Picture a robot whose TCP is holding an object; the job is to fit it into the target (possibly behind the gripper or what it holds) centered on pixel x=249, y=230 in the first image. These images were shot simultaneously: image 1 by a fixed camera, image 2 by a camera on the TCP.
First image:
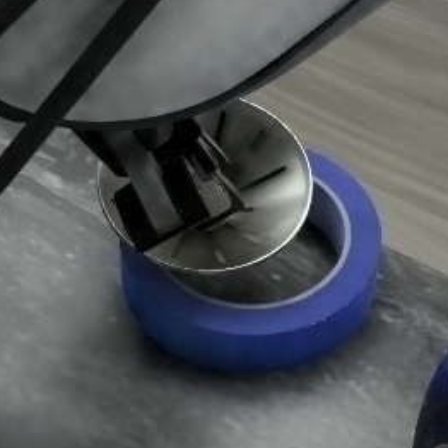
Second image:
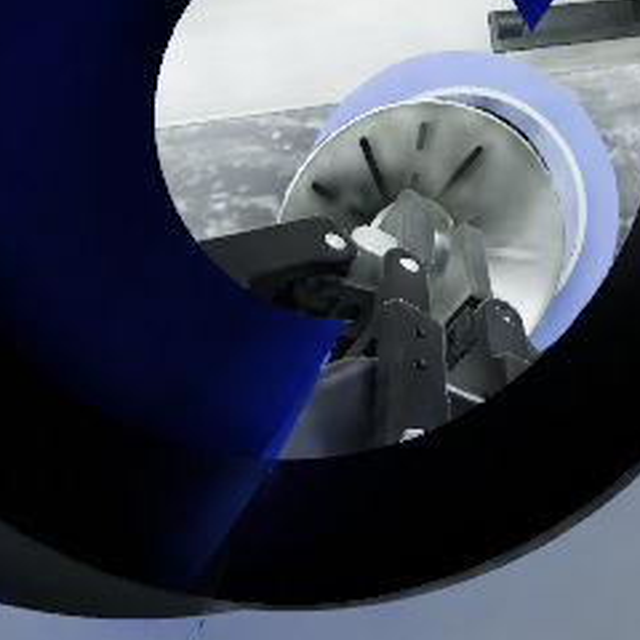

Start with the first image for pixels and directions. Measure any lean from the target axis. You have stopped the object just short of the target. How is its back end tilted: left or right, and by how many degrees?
Right, 3.5°
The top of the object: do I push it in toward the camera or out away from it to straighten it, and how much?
Out away from the camera, 9.5 degrees
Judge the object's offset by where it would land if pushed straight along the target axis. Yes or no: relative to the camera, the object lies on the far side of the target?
Yes
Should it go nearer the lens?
Yes
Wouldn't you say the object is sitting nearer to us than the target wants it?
No
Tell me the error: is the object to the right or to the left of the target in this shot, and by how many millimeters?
To the left, 18.9 millimeters
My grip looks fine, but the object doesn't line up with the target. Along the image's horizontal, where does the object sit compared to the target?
To the left of it.
